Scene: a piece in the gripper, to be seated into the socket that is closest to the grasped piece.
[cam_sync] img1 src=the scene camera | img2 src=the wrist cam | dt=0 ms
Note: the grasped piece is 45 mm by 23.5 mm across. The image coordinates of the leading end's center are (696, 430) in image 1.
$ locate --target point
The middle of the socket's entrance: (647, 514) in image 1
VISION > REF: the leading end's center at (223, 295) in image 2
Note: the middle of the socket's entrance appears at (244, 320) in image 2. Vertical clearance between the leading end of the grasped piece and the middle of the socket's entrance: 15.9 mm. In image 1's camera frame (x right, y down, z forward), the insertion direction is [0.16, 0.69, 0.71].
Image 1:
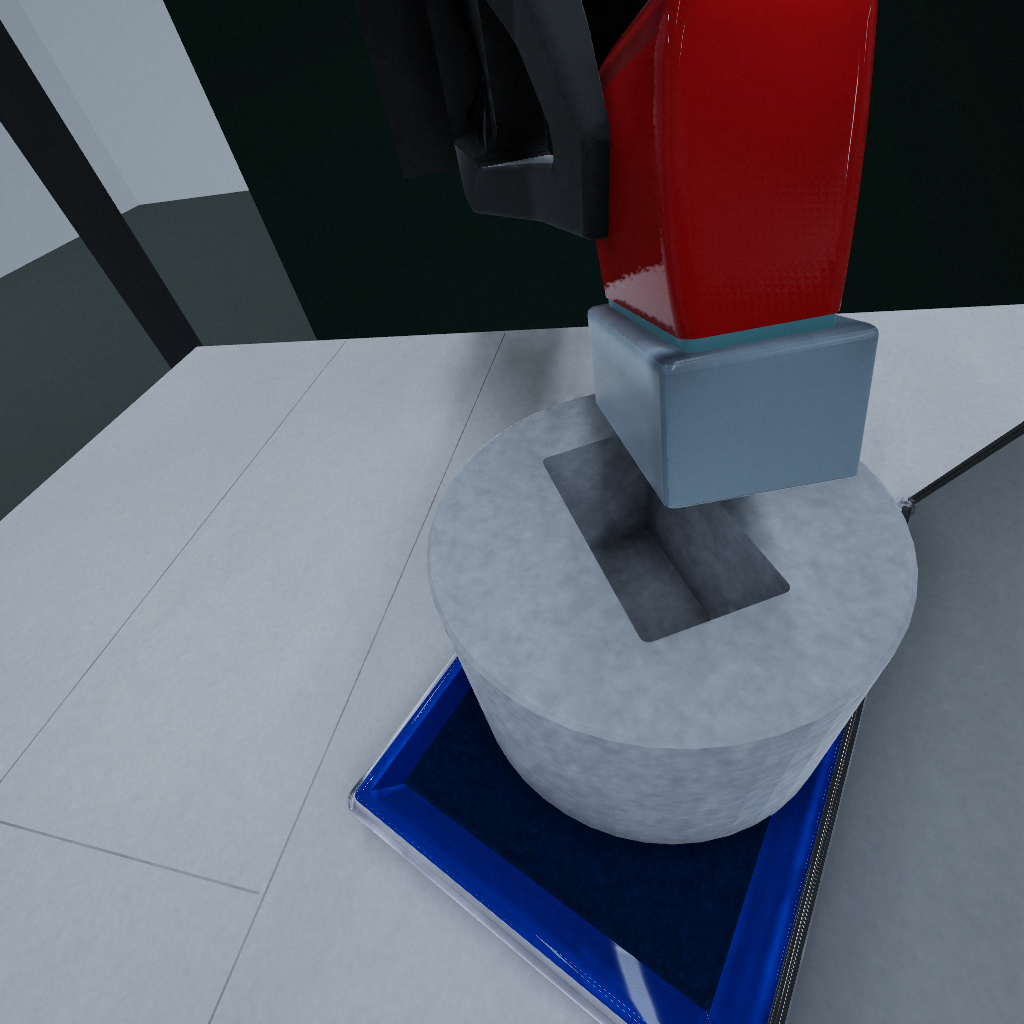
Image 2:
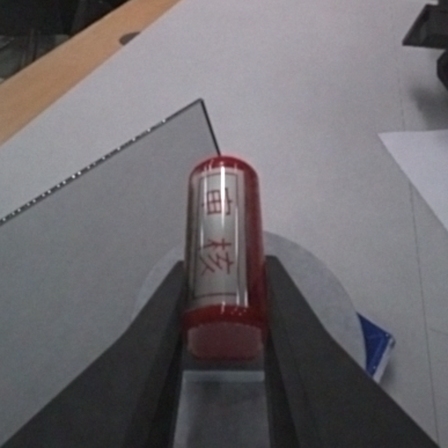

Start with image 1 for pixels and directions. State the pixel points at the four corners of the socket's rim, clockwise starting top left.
(540, 459), (650, 424), (794, 589), (643, 645)
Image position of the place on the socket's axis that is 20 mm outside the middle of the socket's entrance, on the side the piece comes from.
(650, 423)
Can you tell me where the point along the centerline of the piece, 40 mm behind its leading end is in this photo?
(695, 123)
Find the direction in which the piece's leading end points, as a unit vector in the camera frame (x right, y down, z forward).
[0.17, 0.86, 0.48]
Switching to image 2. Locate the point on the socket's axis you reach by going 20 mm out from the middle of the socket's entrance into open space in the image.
(247, 284)
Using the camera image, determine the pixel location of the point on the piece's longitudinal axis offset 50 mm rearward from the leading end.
(224, 232)
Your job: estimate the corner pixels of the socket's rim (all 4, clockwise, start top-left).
(199, 267), (260, 258), (301, 388), (223, 405)
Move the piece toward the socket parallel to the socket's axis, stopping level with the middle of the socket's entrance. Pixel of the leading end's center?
(222, 323)
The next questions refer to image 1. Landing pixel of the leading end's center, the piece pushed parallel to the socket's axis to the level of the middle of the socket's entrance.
(689, 501)
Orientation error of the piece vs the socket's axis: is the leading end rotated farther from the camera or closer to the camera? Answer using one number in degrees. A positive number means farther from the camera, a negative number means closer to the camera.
-16
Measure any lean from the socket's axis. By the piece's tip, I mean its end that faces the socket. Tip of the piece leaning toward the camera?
Yes
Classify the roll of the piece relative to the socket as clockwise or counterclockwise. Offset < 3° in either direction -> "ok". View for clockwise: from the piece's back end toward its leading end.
clockwise
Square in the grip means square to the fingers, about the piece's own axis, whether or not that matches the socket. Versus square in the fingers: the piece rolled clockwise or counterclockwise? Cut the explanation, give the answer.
counterclockwise
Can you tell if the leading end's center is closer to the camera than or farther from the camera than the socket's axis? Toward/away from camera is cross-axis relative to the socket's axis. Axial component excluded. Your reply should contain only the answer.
farther
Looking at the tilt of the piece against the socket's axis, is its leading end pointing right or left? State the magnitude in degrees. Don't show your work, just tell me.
right, 5°
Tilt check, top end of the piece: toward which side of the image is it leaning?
Left
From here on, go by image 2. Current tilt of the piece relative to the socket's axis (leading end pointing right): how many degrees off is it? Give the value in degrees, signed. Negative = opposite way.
-1
